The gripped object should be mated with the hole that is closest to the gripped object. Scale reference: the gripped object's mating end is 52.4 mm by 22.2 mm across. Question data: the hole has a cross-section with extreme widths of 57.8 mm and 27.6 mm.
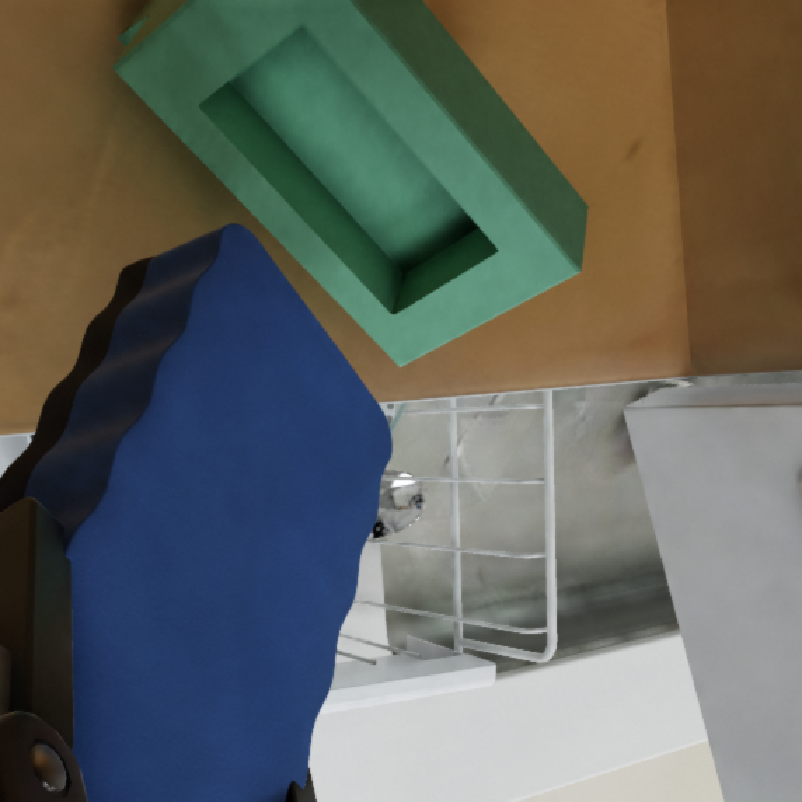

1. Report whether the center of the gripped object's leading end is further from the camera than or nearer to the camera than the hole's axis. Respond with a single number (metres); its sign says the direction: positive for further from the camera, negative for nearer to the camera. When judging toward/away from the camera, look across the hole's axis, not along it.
0.0099

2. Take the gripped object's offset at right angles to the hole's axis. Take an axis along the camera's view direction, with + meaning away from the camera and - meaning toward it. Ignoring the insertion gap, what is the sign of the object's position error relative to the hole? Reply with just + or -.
+

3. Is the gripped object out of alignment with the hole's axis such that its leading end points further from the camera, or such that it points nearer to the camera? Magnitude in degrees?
Nearer, 1 degree

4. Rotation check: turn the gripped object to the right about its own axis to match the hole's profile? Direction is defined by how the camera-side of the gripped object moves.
No

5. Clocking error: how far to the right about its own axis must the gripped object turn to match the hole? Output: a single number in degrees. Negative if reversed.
-10

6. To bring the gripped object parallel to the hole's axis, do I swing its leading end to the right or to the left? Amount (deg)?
Left, 1 degree
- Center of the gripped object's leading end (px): [271, 343]
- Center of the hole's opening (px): [351, 181]
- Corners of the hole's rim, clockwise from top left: [195, 106], [302, 22], [502, 254], [392, 315]
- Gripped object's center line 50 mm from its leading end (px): [179, 568]
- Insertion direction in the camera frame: [0.23, -0.66, 0.71]
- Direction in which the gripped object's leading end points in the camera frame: [0.24, -0.67, 0.70]
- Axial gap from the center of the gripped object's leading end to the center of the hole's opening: 0.0395 m
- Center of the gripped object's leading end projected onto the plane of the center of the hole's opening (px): [321, 216]
